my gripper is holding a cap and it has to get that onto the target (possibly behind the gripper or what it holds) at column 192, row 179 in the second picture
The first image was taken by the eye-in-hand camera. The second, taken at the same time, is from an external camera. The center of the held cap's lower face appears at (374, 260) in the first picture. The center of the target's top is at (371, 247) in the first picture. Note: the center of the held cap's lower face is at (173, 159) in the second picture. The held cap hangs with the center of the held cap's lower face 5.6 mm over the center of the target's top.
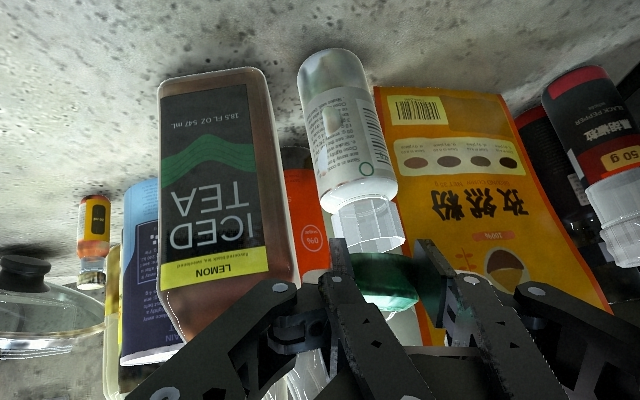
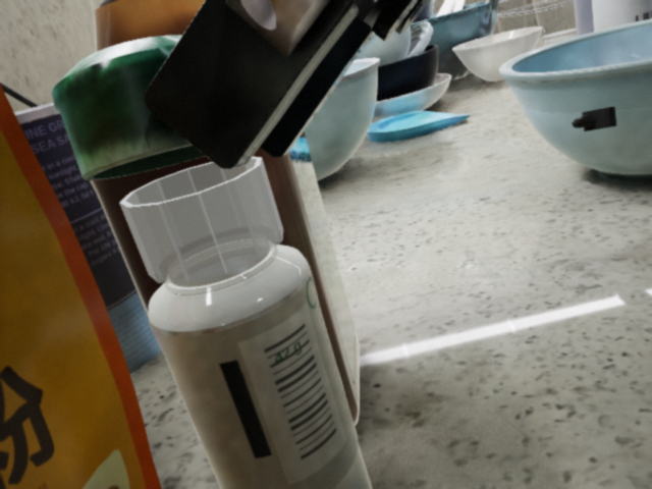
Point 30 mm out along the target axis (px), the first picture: (386, 310)
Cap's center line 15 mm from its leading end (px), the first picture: (374, 291)
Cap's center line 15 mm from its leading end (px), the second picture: (152, 93)
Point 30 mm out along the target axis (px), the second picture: (146, 45)
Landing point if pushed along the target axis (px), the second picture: (181, 182)
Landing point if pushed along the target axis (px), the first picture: (371, 249)
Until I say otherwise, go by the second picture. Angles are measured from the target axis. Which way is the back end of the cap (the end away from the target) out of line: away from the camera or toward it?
Away from the camera
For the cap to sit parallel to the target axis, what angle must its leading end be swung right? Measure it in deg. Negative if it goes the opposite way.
+2
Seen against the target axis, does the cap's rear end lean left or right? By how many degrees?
2° right
